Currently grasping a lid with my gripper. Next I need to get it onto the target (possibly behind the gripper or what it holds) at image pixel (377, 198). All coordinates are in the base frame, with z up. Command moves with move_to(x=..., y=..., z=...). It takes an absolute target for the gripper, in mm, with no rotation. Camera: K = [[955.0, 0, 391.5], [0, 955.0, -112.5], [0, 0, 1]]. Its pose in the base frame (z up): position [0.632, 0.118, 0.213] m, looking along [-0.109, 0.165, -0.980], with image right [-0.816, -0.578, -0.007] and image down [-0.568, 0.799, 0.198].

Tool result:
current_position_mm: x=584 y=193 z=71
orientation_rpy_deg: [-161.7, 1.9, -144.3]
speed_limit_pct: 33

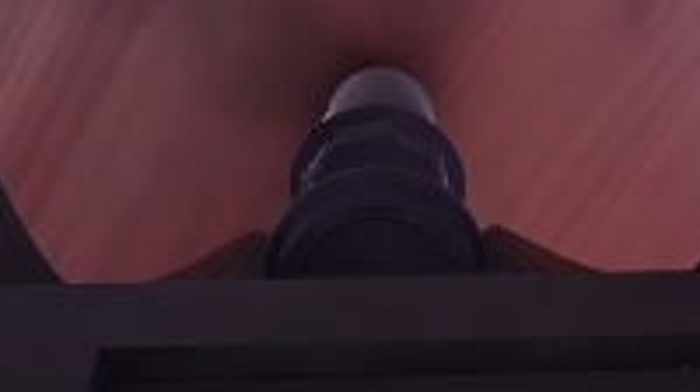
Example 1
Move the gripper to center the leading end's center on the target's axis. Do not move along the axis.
move_to(x=580, y=199, z=71)
